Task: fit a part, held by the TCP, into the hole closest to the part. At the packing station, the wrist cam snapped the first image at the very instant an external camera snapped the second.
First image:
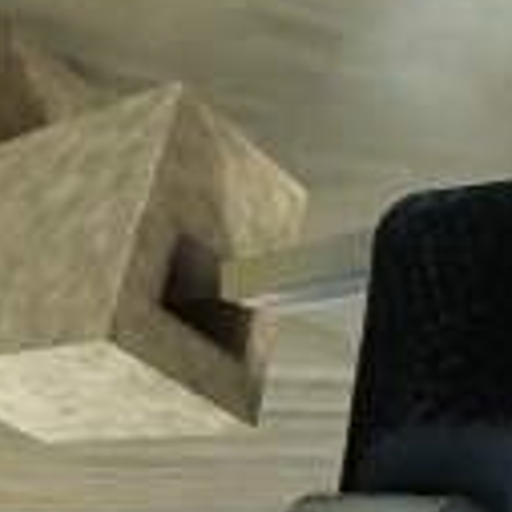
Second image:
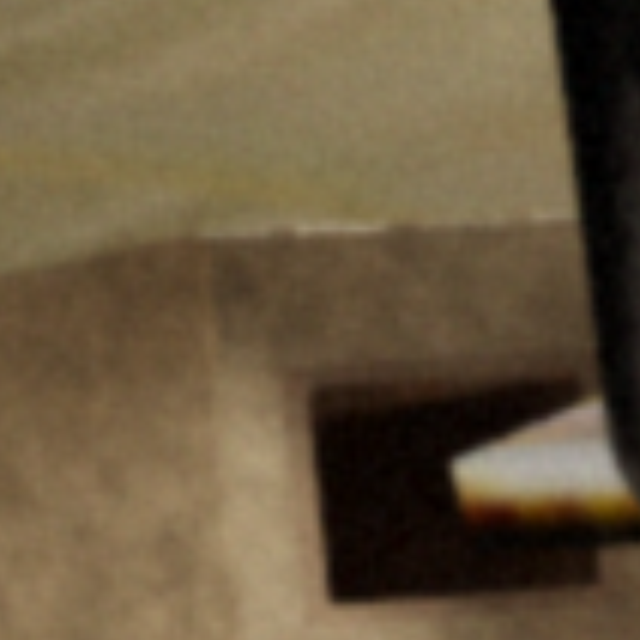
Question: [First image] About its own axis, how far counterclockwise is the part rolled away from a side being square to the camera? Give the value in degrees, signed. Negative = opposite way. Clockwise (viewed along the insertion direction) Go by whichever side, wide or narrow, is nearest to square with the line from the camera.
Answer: -19

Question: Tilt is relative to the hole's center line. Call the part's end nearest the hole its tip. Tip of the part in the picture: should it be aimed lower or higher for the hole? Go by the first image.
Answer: higher

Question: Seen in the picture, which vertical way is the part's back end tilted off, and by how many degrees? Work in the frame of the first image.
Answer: Up, 2°

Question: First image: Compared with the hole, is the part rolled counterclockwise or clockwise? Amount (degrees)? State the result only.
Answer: 16° counterclockwise

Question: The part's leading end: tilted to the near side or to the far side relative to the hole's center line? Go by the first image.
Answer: near side

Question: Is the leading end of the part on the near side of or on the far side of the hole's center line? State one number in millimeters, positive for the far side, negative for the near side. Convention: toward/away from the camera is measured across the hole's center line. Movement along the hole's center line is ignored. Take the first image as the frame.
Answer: -0.1
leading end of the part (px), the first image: (247, 290)
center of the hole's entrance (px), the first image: (211, 297)
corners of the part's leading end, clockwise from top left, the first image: (220, 263), (271, 280), (272, 316), (220, 300)
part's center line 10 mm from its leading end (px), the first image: (318, 274)
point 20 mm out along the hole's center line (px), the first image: (348, 274)
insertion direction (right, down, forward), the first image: [-0.87, 0.13, 0.48]
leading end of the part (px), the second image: (531, 474)
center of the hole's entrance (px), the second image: (455, 486)
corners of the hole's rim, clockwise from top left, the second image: (306, 386), (579, 369), (602, 585), (329, 605)
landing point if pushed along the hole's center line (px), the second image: (458, 487)
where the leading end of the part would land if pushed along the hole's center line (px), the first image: (210, 296)
